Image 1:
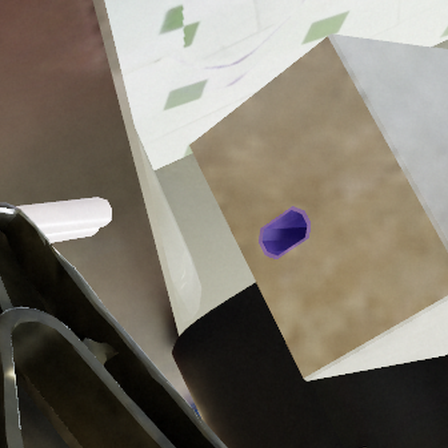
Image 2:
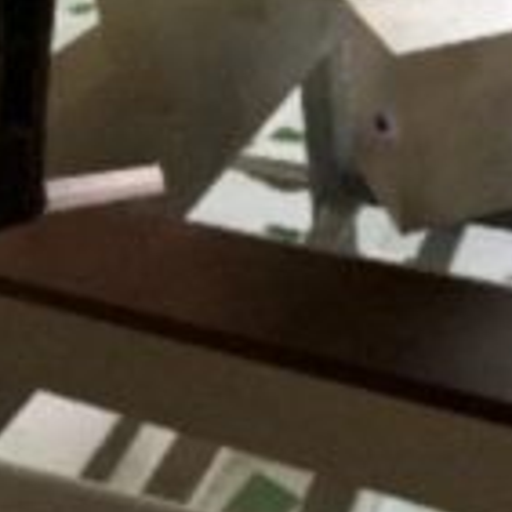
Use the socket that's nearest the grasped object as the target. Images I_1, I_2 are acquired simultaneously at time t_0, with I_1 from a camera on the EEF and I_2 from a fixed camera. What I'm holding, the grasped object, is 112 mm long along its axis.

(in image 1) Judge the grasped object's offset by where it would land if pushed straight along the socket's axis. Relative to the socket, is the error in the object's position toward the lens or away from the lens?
Toward the lens
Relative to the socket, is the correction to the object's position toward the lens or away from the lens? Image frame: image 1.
Away from the lens
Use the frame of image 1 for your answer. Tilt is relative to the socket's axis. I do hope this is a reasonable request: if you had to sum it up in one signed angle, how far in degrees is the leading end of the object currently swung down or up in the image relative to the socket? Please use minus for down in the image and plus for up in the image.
+4°
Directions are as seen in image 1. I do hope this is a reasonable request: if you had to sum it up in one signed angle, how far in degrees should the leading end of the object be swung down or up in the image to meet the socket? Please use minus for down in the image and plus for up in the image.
-4°
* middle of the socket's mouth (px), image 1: (284, 233)
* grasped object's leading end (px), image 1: (95, 216)
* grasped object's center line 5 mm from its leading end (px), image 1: (64, 220)
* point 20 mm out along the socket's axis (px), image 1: (185, 237)
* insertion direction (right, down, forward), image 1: [0.73, -0.02, 0.68]
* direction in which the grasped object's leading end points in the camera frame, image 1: [0.70, -0.09, 0.71]
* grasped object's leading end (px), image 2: (161, 178)
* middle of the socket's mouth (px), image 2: (383, 128)
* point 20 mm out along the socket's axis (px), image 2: (268, 154)
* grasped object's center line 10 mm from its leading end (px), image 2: (98, 188)
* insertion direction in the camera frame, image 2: [0.95, -0.21, 0.24]
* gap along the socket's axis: 37 mm
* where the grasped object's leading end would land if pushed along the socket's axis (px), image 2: (377, 129)
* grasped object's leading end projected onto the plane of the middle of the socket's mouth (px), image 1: (294, 210)
